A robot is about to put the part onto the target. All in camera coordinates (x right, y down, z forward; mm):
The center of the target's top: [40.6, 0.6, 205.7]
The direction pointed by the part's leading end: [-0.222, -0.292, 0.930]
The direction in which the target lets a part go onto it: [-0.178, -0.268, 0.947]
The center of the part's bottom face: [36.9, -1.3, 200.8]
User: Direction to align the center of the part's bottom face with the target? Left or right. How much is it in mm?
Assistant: right, 4.3 mm
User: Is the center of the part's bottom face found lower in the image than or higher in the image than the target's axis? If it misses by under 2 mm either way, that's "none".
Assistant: higher
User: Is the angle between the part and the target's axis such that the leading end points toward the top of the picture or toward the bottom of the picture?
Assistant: up
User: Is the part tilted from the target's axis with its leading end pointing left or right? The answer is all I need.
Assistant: left
